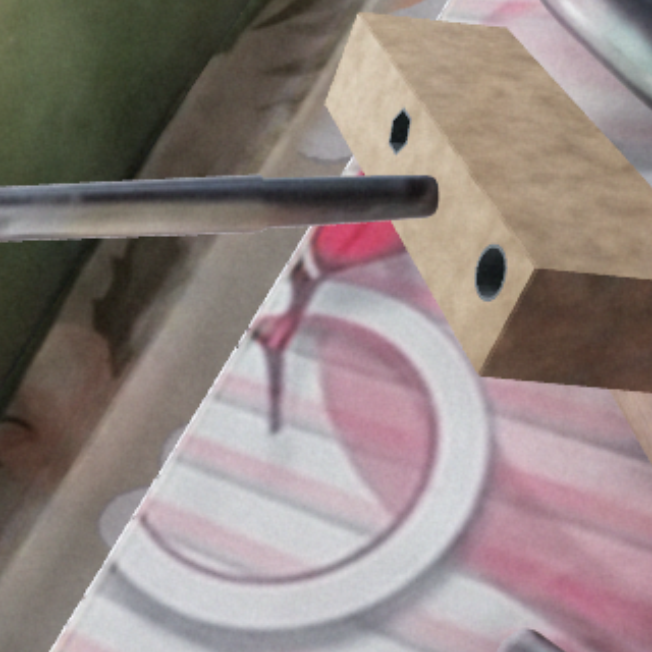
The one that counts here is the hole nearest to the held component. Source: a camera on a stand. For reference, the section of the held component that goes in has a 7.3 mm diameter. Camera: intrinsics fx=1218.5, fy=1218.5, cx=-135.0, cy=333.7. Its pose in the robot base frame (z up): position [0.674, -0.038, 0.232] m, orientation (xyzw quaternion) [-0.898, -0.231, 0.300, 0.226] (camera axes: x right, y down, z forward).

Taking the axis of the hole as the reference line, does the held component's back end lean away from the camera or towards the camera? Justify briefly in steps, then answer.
If it were straight, the held component would be seen about 64° from end-on
It's seen about 83° from end-on
Its back end leans 83 - 64 = 19° away from the camera, so its leading end points towards the camera
So: Away

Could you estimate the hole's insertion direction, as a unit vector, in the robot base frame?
[0.71, 0.48, -0.51]

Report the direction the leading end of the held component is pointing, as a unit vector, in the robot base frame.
[0.87, 0.45, -0.19]

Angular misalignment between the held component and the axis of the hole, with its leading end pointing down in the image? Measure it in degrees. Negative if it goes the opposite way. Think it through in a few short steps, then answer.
Leading end at (437, 196)
50 mm back along its center line: (109, 209)
If it were straight, that would be at (117, 163)
The difference has a component of 45.3 px down in the image
At about 6.32 px/mm, that's 45.3 / 6.32 = 7.2 mm
Its back end leans asin(7.2 / 50) = 8° that way, so its leading end points up in the image
So: -8

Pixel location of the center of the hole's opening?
(490, 272)

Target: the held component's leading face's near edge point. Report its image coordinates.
(440, 196)

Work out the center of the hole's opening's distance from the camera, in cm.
21.5 cm

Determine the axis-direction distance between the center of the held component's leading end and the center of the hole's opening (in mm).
11.1

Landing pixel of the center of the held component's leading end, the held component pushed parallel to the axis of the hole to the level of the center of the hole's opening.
(507, 203)

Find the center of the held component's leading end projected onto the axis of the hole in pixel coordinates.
(421, 265)
